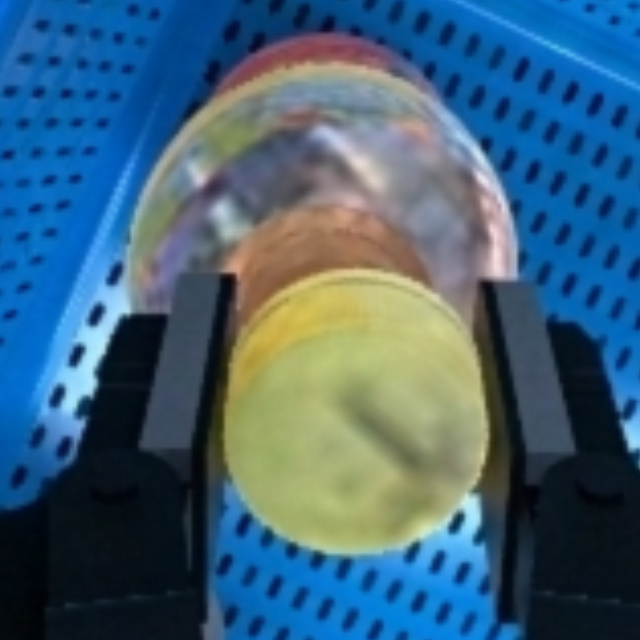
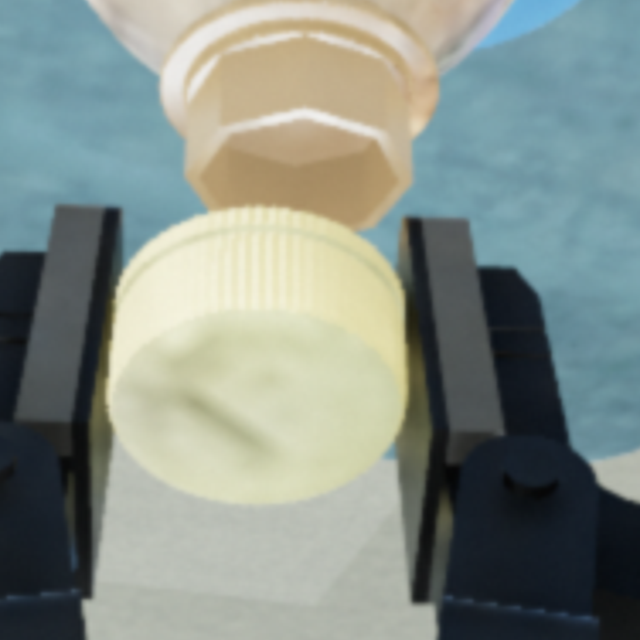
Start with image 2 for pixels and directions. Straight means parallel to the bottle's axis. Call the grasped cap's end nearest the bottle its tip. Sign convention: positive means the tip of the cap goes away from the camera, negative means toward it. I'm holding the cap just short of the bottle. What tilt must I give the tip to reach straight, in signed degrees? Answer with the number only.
-14

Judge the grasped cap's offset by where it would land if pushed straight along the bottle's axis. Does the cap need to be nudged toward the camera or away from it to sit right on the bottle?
Away from it

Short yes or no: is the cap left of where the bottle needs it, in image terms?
Yes
